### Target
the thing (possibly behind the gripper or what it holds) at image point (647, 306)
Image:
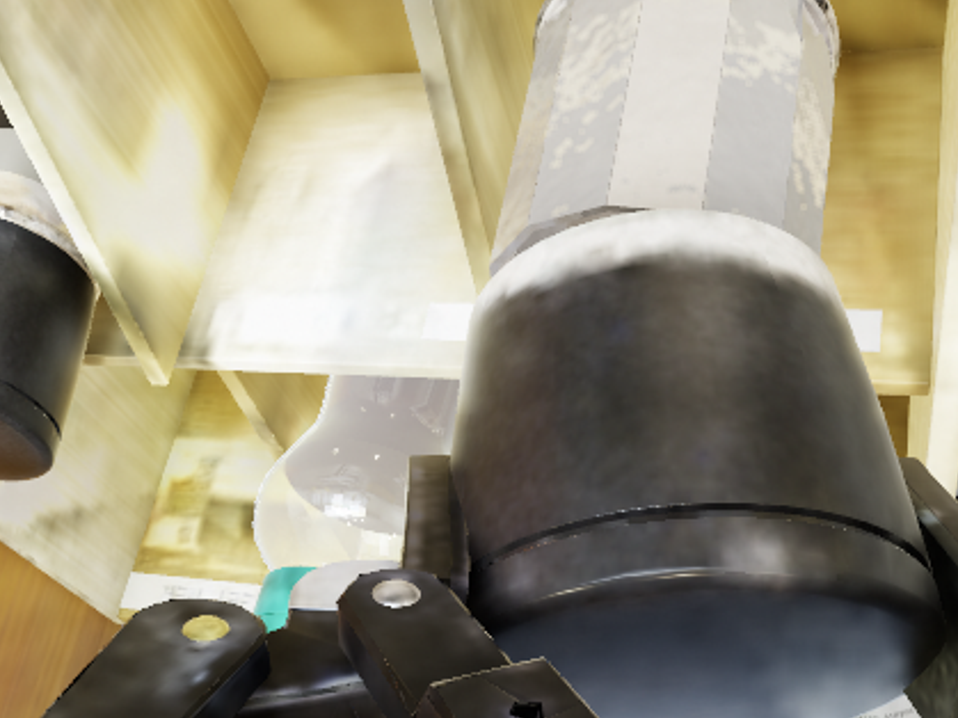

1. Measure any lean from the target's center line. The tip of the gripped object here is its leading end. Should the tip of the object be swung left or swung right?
It should be swung right.

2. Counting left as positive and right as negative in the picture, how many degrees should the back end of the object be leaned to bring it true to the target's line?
11°

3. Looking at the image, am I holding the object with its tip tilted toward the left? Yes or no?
Yes

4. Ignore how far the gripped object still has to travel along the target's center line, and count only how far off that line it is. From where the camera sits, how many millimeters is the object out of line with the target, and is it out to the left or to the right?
1 mm, to the right

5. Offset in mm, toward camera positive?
14 mm

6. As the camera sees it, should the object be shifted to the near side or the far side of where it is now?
the far side

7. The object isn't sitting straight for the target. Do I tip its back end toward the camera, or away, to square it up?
Away

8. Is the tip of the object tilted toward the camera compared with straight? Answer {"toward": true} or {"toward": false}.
{"toward": false}
